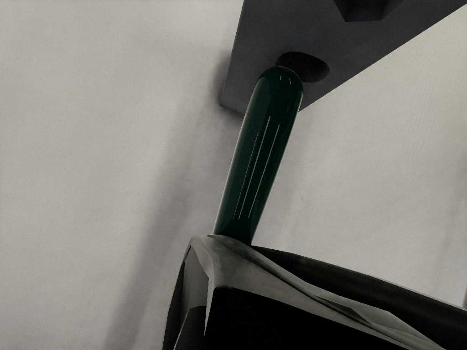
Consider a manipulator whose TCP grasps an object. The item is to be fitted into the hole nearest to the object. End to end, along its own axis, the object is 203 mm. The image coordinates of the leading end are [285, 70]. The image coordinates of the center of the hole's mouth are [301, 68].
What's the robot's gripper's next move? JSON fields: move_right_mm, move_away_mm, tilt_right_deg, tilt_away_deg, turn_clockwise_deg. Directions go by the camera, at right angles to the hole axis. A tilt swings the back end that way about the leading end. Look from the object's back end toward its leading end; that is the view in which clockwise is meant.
{"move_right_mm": 4.9, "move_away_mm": 2.0, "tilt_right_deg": 3, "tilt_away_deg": -3, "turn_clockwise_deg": 0}
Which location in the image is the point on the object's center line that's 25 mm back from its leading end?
[261, 145]
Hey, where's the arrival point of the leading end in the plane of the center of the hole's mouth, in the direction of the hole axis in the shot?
[287, 62]
